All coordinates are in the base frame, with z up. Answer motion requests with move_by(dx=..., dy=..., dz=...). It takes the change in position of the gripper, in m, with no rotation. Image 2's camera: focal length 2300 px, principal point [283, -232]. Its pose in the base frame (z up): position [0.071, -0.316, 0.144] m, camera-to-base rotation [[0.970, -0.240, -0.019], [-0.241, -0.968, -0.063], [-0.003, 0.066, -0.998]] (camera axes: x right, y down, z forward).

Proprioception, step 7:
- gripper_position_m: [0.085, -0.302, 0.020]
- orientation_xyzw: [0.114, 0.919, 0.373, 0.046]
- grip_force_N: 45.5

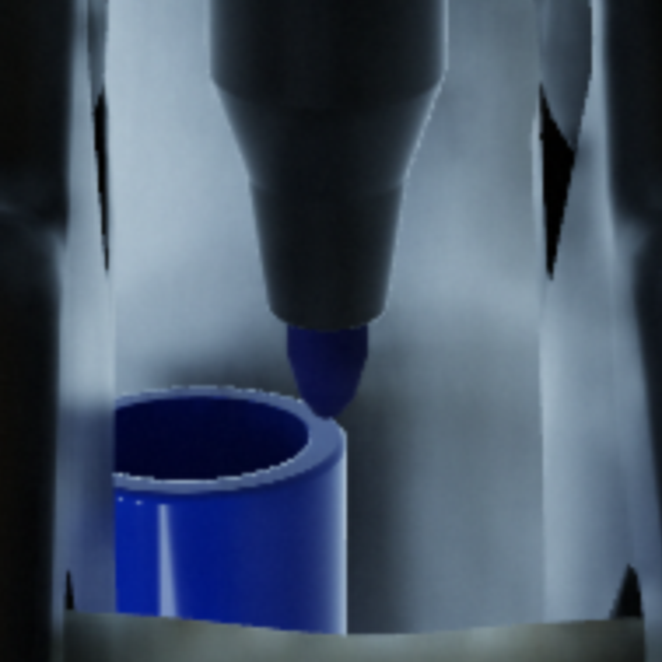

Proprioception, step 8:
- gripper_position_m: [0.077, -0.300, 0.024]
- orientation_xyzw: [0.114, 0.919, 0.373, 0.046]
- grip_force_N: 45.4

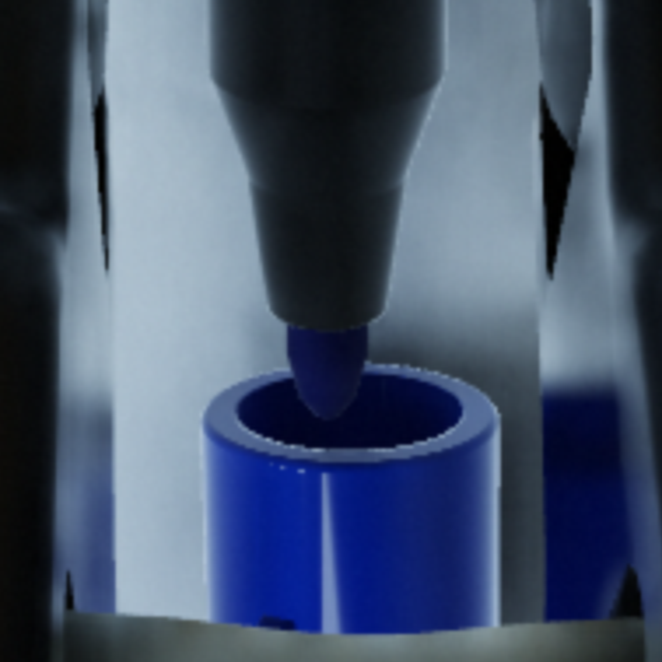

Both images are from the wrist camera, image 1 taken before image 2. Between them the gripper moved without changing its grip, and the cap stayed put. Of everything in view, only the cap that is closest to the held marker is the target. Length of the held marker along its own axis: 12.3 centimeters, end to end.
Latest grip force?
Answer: 45.4 N

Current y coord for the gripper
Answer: -0.300 m

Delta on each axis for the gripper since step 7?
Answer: [-0.008, 0.002, 0.004]
